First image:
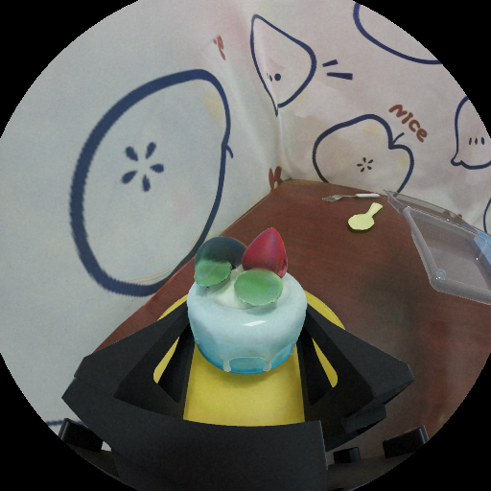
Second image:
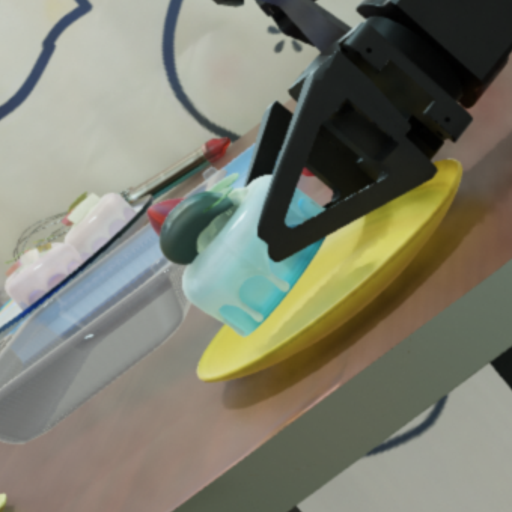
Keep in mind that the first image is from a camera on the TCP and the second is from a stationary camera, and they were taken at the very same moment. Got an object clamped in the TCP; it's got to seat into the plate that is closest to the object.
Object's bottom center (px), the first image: (246, 330)
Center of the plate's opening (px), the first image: (243, 358)
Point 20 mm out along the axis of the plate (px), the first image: (240, 346)
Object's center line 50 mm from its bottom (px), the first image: (247, 263)
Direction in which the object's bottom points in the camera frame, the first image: [-0.01, 0.92, 0.38]
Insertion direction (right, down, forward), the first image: [0.07, 0.82, 0.57]
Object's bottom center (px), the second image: (287, 276)
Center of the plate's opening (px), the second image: (328, 264)
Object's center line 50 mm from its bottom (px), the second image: (195, 209)
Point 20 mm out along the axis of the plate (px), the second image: (300, 231)
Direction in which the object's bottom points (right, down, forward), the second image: [0.77, 0.60, 0.24]
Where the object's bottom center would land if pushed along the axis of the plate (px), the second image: (299, 290)
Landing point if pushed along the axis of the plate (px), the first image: (246, 336)
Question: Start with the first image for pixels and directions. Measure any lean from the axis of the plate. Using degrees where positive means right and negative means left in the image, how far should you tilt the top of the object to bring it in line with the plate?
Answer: -7°
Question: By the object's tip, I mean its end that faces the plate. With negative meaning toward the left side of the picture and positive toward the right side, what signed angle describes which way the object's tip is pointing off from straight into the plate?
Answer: -7°
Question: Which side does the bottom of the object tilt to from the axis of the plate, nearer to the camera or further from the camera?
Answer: Nearer
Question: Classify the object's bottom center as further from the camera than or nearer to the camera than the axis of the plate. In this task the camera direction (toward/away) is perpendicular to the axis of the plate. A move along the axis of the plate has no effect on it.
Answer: Further
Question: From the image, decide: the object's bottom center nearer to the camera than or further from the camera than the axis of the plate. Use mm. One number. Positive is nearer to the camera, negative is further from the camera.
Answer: -16.4
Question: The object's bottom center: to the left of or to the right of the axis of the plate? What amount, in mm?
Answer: Right, 5.0 mm
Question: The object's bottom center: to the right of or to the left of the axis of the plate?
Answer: Right
